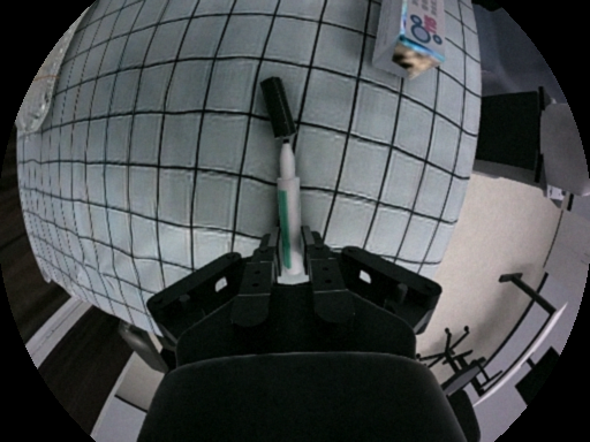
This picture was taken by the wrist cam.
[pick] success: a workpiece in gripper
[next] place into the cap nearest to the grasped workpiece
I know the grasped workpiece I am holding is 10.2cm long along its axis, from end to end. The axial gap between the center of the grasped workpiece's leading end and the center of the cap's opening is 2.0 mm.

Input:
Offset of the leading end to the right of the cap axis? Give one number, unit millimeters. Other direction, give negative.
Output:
-0.5
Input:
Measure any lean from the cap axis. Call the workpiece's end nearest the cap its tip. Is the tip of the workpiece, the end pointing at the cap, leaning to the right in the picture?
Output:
Yes
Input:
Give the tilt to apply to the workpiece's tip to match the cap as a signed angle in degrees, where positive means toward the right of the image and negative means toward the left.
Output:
-12°
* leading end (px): (286, 138)
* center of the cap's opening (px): (285, 136)
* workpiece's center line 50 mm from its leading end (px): (289, 209)
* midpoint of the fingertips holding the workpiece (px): (291, 241)
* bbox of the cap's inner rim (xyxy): [278, 134, 293, 138]
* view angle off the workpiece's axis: 87°
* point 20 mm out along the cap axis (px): (293, 164)
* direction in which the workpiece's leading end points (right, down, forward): [-0.05, -0.94, -0.34]
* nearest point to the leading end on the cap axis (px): (286, 138)
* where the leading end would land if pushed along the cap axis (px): (285, 136)
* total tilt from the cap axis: 12°
